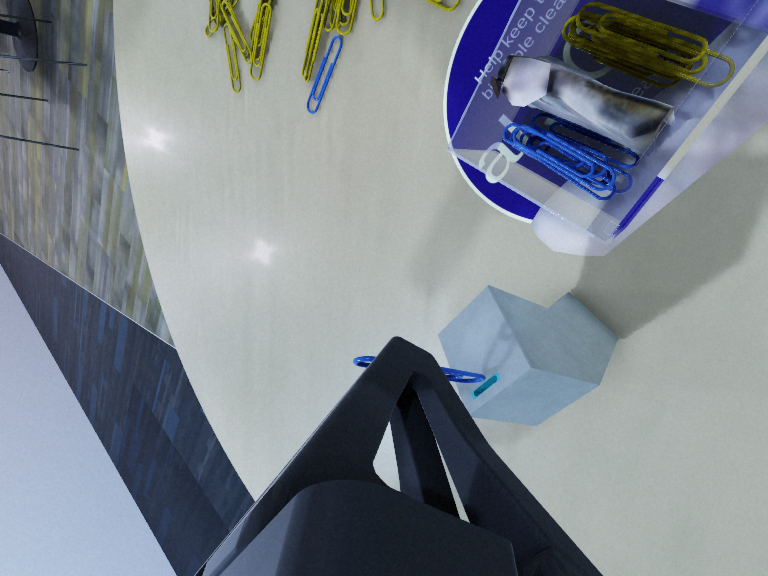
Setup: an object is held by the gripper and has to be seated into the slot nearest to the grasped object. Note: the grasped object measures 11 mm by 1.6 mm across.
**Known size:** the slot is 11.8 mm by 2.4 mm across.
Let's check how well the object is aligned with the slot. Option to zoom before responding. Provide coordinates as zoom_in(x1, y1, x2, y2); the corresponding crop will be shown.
zoom_in(440, 320, 540, 420)
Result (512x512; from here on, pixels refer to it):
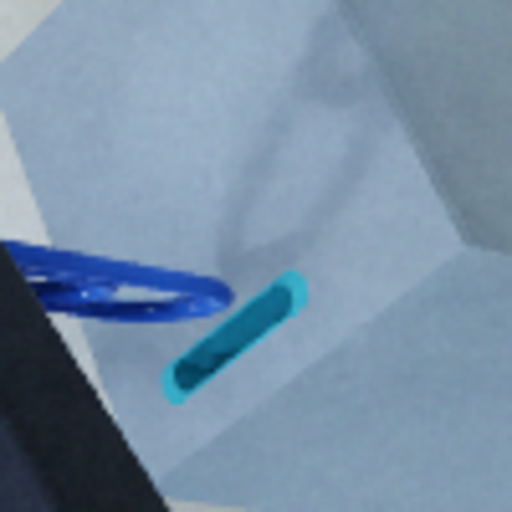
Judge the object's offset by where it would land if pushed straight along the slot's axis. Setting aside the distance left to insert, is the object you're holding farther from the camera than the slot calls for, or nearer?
Farther
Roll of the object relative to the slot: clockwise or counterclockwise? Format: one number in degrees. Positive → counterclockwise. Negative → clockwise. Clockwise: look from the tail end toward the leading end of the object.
-24
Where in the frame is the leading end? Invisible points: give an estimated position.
[206, 307]
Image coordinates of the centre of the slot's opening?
[232, 338]
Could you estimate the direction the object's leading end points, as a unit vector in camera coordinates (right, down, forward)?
[0.82, 0.24, 0.52]
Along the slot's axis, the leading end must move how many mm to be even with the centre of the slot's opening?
2.0 mm
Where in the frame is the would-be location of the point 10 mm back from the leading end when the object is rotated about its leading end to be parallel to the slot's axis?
[100, 285]
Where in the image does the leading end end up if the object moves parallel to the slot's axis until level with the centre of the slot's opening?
[227, 311]
